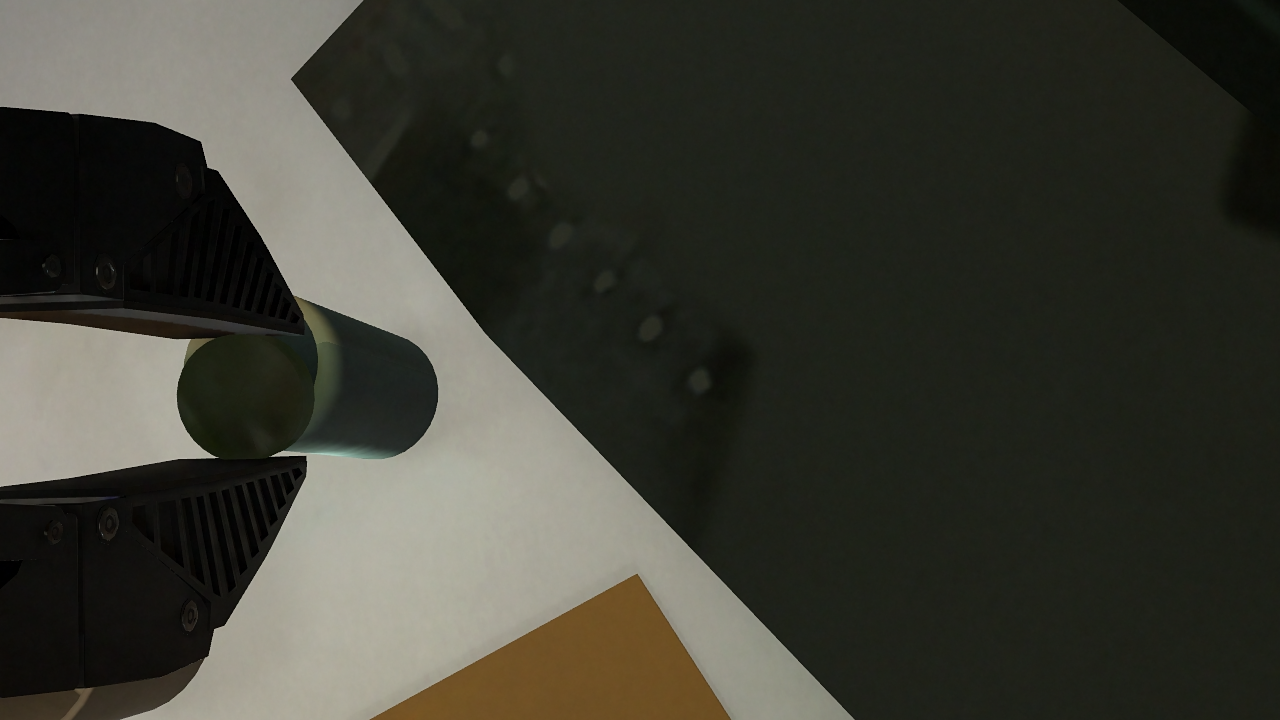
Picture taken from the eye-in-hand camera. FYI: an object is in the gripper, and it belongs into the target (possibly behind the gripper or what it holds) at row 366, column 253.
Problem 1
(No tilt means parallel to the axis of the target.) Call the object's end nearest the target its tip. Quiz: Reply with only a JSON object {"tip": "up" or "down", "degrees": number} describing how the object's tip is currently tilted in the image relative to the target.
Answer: {"tip": "up", "degrees": 11}
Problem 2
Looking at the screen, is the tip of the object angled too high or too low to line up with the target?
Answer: Too high
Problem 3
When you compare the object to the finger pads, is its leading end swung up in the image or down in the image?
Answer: Up
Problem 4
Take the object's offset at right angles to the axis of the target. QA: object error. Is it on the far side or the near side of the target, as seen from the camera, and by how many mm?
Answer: Near side, 18.1 mm
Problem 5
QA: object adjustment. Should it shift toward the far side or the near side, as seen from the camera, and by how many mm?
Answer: Far side, 18.1 mm
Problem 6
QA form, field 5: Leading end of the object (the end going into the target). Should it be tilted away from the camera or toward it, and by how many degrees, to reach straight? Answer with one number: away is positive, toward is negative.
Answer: -11°
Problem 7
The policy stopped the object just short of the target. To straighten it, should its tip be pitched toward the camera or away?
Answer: Its tip should be pitched toward the camera.
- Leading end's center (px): [253, 395]
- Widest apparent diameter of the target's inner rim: 141 px
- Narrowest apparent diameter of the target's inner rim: 123 px
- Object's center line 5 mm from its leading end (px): [242, 398]
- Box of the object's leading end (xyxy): [192, 332, 315, 457]
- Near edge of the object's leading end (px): [314, 405]
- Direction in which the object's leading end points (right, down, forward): [0.05, -0.09, 1.00]
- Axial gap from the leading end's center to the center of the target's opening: 24.7 mm
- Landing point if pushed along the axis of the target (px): [315, 406]
